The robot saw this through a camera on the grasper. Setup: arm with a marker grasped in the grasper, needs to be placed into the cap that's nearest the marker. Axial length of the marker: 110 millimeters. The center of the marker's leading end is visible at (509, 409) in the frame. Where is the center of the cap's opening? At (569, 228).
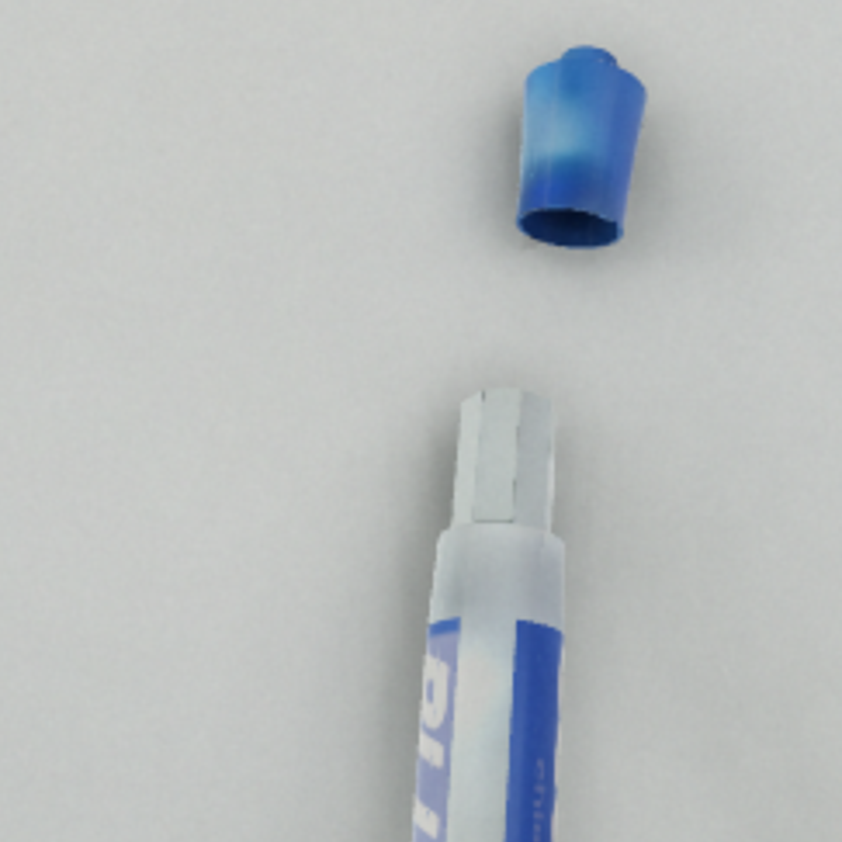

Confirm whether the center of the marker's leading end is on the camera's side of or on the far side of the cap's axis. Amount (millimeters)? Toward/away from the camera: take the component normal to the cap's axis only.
Camera's side, 3.3 mm

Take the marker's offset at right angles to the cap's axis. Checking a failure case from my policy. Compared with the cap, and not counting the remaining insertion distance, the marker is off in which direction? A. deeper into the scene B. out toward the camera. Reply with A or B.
B

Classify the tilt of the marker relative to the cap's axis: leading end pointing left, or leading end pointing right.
Left

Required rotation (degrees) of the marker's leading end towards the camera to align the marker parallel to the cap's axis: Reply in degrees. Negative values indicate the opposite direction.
14.0

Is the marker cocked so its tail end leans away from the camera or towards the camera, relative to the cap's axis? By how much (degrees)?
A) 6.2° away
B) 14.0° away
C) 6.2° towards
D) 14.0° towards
D

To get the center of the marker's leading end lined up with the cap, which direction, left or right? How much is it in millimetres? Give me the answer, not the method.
Right, 5.1 mm

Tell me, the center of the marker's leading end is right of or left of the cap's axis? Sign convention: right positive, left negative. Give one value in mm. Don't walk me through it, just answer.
-5.1
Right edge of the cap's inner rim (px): (618, 235)
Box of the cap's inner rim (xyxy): [520, 208, 618, 247]
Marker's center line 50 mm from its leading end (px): (486, 789)
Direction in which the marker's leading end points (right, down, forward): [0.05, -0.92, 0.38]
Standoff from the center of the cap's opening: 28.4 mm
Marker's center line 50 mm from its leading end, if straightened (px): (463, 782)
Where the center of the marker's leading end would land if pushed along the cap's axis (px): (535, 215)
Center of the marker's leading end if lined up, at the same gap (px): (546, 419)
